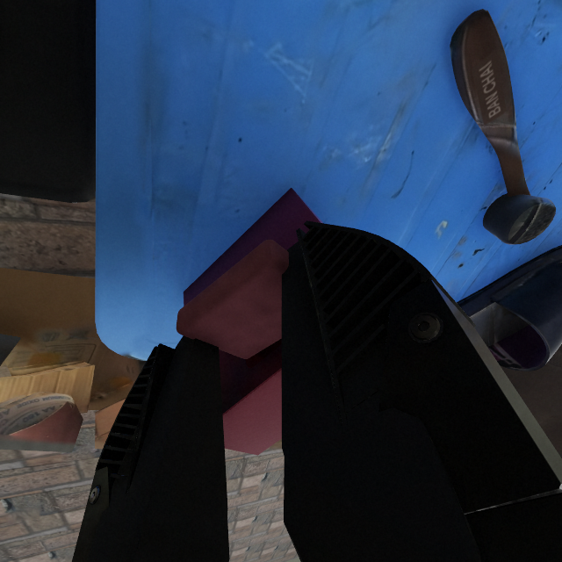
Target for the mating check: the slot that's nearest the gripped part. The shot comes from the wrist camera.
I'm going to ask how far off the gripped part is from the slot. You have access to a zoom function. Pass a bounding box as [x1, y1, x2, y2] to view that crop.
[170, 230, 420, 480]
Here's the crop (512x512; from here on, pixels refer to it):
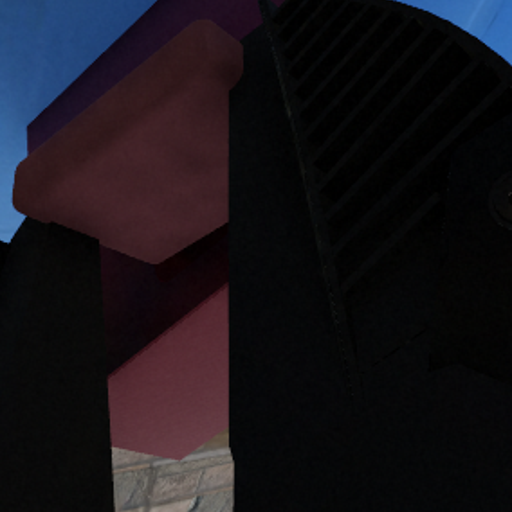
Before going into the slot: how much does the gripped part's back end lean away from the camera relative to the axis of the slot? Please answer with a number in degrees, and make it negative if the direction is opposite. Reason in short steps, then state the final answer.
Leading end at (240, 194)
30 mm back along its center line: (131, 135)
If it were straight, that would be at (137, 128)
The difference has a component of 0.8 px farther from the camera
At about 2.97 px/mm, that's 0.8 / 2.97 = 0.3 mm
Its back end leans asin(0.3 / 30) = 1° that way, so its leading end points closer to the camera
So: 1
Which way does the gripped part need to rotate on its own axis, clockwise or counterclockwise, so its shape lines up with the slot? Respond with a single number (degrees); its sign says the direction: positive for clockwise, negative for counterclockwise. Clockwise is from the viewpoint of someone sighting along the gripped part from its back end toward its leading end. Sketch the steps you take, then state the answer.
Across its leading end, its midline runs from (155, 247) to (340, 132)
Matched to the slot, that would run from (158, 267) to (331, 113)
So it's rolled about 12° clockwise
So: -12
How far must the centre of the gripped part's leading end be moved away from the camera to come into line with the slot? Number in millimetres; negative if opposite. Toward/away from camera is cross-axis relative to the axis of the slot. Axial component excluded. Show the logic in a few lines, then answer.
Leading end at (240, 194), slot at (242, 184)
Gap along the axis ≈ 6.3 mm
Pushed straight in, it lands at (258, 206)
Its miss has a component of 25.2 px closer to the camera
Scale that way ≈ 3.18 px/mm
Offset = 25.2 / 3.18 = 7.9 mm
So: 7.9
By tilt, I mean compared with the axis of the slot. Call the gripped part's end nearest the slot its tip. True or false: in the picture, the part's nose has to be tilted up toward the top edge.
False
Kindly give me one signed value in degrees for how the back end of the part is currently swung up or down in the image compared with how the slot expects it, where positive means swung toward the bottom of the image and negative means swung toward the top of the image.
+3°
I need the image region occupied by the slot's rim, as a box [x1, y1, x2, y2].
[146, 80, 358, 288]
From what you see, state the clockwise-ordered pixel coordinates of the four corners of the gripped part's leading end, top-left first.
(154, 225), (333, 111), (348, 155), (156, 269)
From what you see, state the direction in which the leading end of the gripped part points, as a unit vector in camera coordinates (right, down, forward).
[0.66, 0.44, 0.61]
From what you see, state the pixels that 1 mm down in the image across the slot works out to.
4.5
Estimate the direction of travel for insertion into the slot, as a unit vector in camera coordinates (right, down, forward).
[0.63, 0.49, 0.61]
